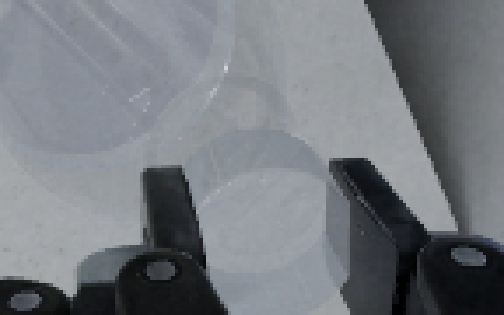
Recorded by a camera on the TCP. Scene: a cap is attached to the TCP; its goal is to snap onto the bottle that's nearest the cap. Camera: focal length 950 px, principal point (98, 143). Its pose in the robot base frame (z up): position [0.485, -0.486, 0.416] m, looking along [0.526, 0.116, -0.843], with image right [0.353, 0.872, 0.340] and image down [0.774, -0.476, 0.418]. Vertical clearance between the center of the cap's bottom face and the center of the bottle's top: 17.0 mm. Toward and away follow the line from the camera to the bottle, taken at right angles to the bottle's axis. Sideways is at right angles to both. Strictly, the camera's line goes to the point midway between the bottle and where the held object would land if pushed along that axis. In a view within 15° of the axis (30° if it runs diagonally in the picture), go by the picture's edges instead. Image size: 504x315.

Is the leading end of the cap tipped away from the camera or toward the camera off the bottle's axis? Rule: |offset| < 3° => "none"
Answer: Away

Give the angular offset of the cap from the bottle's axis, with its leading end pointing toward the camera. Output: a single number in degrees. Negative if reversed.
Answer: -16

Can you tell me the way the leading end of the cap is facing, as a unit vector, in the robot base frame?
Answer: [0.19, 0.27, -0.95]
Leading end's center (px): (251, 203)
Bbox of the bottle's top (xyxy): [146, 77, 297, 228]

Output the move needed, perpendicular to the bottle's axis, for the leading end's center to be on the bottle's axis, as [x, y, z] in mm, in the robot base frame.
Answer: [0.0, 3.1, 0.0]

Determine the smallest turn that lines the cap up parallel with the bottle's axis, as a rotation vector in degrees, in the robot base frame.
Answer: [-16, 11, 0]
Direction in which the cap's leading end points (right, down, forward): [-0.02, -0.38, 0.93]
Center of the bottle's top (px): (223, 155)
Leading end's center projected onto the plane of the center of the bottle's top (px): (210, 162)
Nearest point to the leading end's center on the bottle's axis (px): (266, 195)
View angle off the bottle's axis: 38°

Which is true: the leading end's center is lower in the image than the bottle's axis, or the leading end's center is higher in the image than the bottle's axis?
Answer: Lower

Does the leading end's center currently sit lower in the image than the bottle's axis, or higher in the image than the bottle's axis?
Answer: Lower
